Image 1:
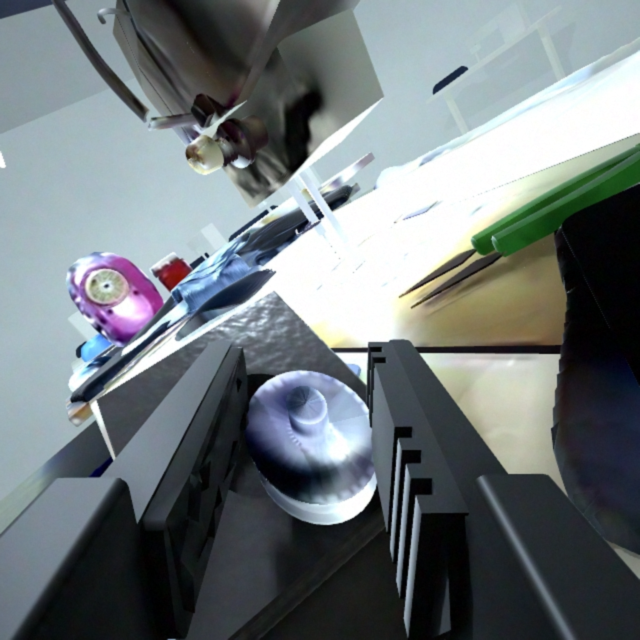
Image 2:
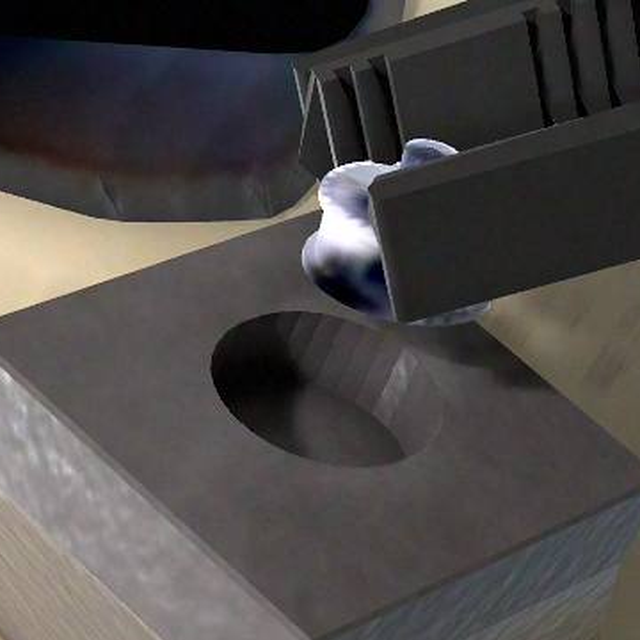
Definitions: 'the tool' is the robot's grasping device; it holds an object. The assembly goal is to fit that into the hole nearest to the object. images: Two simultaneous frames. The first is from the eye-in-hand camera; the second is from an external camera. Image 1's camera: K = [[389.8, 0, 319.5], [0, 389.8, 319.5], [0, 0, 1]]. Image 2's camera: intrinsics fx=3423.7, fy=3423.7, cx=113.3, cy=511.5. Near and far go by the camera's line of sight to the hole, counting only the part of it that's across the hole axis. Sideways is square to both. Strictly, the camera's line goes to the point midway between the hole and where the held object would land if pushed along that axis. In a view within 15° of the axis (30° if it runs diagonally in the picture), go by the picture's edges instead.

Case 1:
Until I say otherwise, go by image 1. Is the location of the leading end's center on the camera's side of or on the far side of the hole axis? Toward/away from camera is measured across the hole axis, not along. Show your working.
Image 1: leading end at x=314, y=454, hole at x=256, y=428
Image 2: leading end at x=397, y=276, hole at x=328, y=387
Let g be the gap along the axis, d the offset away from image 1's camera, and s the offset to the right in image 1
s ≈ 7.0 mm
In image 1 it looks -10.0 mm out along the axis: 0.51 g + 0.86 d - 0.07 s = -10.0
In image 2 it looks 14.4 mm out along the axis: 0.83 g - 0.47 d + 0.29 s = 14.4
Solving: g = 6.5 mm, d = -14.9 mm
Final answer: camera's side
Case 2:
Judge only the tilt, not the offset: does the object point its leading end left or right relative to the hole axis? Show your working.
Leading end at x=314, y=454
10 mm back along its center line: x=313, y=429
If it were straight, that would be at x=303, y=431
The difference has a component of 9.1 px right
At about 6.21 px/mm, that's 9.1 / 6.21 = 1.5 mm
Its rear end leans asin(1.5 / 10) = 9° that way, so its leading end points left
Final answer: left
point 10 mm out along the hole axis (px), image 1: x=241, y=406
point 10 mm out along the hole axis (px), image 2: x=361, y=316
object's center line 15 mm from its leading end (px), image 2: x=438, y=157
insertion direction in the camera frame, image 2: [-0.31, 0.74, 0.60]
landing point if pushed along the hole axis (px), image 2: x=376, y=320
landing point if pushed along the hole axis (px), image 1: x=320, y=467
